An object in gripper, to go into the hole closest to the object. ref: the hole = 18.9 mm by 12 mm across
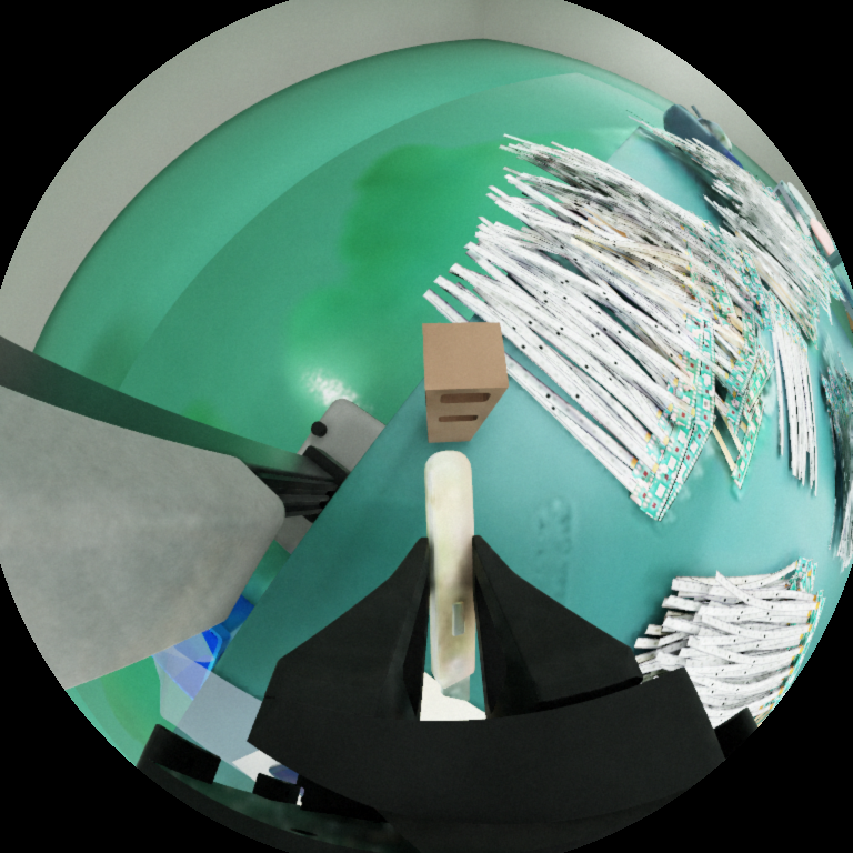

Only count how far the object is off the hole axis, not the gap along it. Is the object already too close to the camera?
No

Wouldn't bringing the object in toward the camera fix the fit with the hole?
Yes

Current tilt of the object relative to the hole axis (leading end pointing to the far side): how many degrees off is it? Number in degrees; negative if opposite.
-0.3

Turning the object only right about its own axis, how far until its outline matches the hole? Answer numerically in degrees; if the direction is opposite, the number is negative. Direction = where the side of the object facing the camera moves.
-20.3

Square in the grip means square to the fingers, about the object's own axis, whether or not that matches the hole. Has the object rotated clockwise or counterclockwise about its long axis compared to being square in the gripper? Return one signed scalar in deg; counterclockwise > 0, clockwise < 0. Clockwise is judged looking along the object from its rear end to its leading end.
-22.9

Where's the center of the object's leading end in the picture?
[447, 451]

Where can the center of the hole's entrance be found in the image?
[465, 398]

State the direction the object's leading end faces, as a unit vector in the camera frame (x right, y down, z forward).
[-0.03, -0.98, 0.21]

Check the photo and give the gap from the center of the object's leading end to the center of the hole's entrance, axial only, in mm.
19.4

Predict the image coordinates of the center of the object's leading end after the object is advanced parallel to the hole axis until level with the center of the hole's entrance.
[444, 402]
